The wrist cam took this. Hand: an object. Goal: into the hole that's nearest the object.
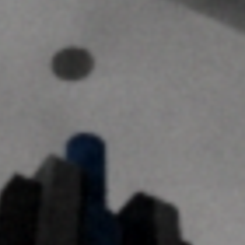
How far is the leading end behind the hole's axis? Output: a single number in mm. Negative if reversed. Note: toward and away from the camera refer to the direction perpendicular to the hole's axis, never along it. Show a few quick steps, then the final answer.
Leading end at (85, 146), hole at (72, 64)
Gap along the axis ≈ 18.1 mm
Pushed straight in, it lands at (82, 87)
Its miss has a component of 23.2 px away from the viewer
Scale that way ≈ 3.65 px/mm
Offset = 23.2 / 3.65 = 6.4 mm
So: 6.4
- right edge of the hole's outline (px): (94, 63)
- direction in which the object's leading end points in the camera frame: [0.04, -0.70, 0.71]
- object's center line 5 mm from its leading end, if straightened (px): (86, 163)
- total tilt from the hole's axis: 3°
